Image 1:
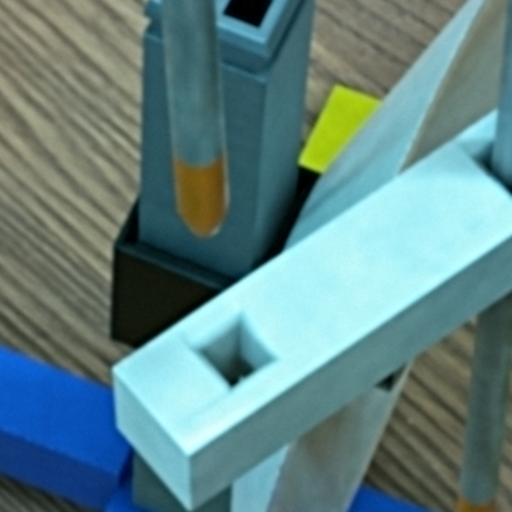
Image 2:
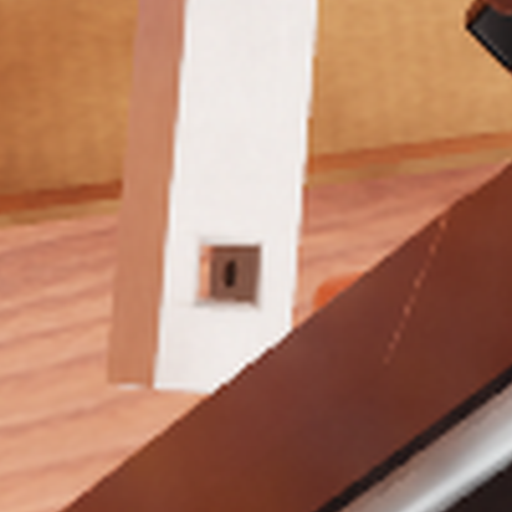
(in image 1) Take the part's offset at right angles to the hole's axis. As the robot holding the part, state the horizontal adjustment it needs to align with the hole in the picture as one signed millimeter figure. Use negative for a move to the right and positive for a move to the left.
-3 mm
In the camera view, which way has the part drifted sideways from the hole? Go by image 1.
To the left
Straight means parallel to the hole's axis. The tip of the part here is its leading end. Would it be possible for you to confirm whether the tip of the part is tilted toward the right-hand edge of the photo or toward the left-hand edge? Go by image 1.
It is tilted toward the right-hand edge.
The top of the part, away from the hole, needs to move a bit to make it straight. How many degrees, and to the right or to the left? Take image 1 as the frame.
2° to the right
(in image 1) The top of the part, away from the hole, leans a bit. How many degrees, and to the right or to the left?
2° to the left
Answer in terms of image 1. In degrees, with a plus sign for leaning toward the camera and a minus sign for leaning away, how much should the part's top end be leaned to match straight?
+7°
